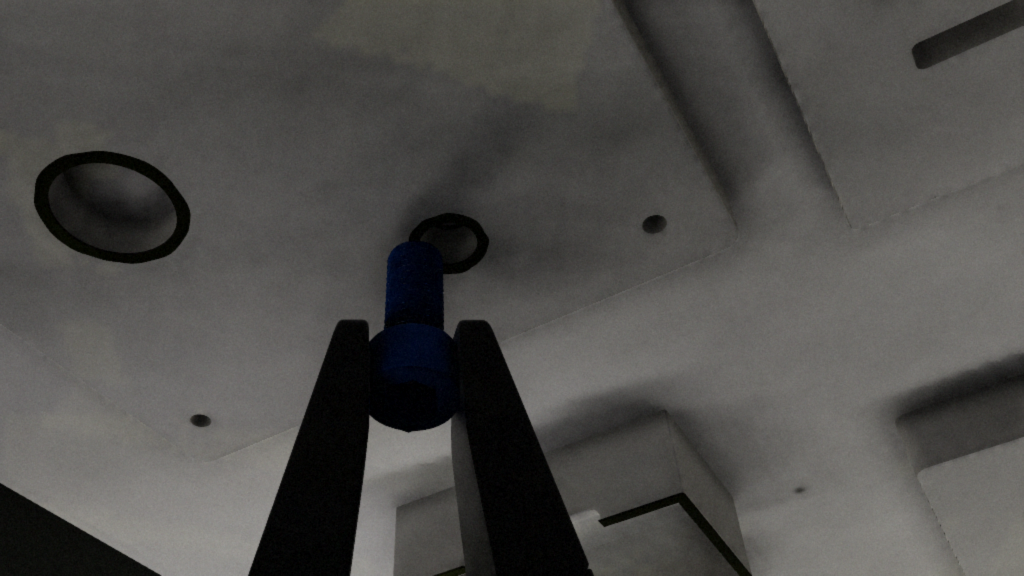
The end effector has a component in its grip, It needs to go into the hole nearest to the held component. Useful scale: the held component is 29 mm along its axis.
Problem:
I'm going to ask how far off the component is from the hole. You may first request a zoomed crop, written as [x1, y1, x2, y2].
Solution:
[180, 130, 500, 450]
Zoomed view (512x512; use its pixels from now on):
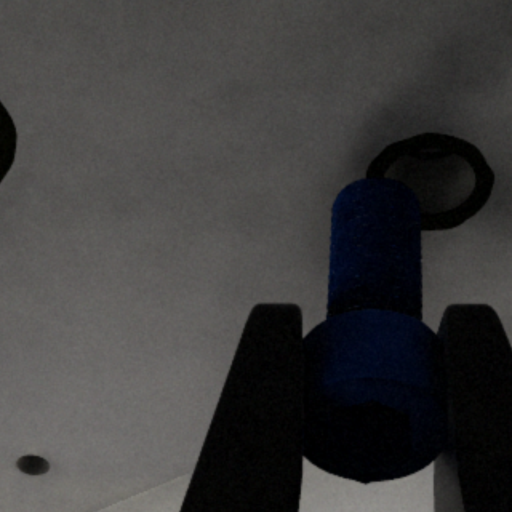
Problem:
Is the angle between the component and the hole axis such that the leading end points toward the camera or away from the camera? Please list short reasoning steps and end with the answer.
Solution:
Leading end at (376, 206)
20 mm back along its center line: (372, 357)
If it were straight, that would be at (371, 368)
The difference has a component of 10.2 px toward the camera
At about 7.78 px/mm, that's 10.2 / 7.78 = 1.3 mm
Its back end leans asin(1.3 / 20) = 4° that way, so its leading end points away from the camera
Answer: away
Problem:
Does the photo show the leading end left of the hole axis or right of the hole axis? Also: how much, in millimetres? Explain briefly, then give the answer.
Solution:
Leading end at (376, 206), hole at (429, 183)
Gap along the axis ≈ 4.5 mm
Pushed straight in, it lands at (377, 174)
Its miss has a component of 51.9 px left
Scale that way ≈ 10.44 px/mm
Offset = 51.9 / 10.44 = 5.0 mm
Answer: left, 5.0 mm
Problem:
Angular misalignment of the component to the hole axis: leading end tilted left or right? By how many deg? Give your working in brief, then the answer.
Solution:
Leading end at (376, 206)
20 mm back along its center line: (372, 357)
If it were straight, that would be at (371, 368)
The difference has a component of 1.4 px right
At about 11.9 px/mm, that's 1.4 / 11.9 = 0.1 mm
Its back end leans asin(0.1 / 20) = 0° that way
Answer: 0°
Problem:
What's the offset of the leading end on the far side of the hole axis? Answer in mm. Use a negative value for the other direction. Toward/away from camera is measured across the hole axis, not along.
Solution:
-1.1
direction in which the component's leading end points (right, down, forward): [-0.06, -0.66, 0.75]
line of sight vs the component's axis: 40°
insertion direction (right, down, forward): [-0.05, -0.71, 0.70]
